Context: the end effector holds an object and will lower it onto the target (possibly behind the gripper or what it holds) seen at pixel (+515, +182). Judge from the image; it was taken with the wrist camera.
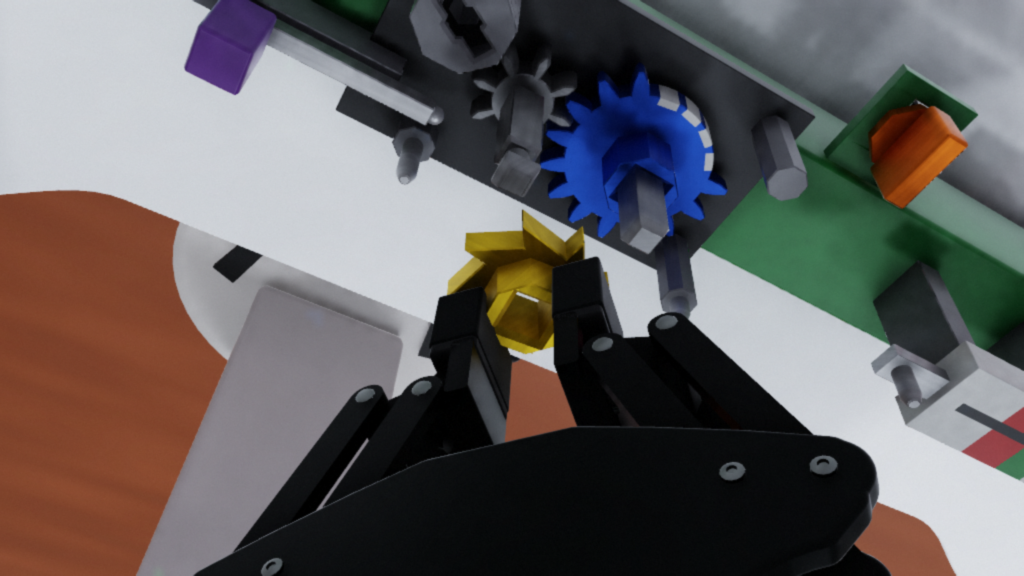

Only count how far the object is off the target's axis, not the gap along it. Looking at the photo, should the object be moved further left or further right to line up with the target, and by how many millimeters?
Further left, 4.0 mm

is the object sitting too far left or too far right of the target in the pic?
too far right

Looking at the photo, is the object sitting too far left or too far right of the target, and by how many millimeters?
Too far right, 4.0 mm

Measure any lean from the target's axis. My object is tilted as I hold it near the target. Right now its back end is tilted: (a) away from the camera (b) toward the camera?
b

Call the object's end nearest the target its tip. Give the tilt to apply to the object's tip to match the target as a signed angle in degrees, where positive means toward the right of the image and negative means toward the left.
+2.9°

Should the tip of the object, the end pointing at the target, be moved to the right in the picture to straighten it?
Yes

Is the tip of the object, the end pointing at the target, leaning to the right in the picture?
No

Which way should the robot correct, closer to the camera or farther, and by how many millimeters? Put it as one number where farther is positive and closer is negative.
-9.1 mm
